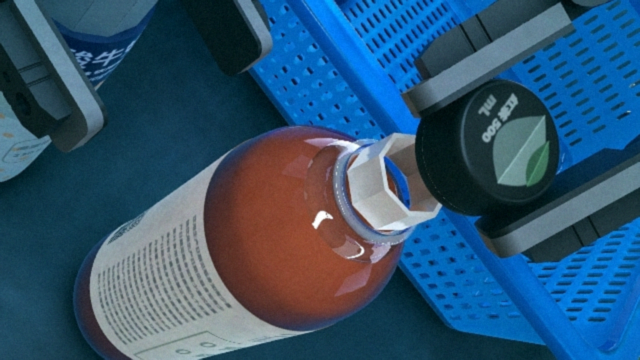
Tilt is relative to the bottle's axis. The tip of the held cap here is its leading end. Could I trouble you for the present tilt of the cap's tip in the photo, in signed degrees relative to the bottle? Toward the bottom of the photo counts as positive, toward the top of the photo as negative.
-3.9°
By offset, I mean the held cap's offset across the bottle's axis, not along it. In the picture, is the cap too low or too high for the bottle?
It's too low in the picture.
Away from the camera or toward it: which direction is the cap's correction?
Away from the camera.
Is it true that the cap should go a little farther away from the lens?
Yes
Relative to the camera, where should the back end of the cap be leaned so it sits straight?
Away from the camera
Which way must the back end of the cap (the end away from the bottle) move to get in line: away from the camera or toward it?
Away from the camera
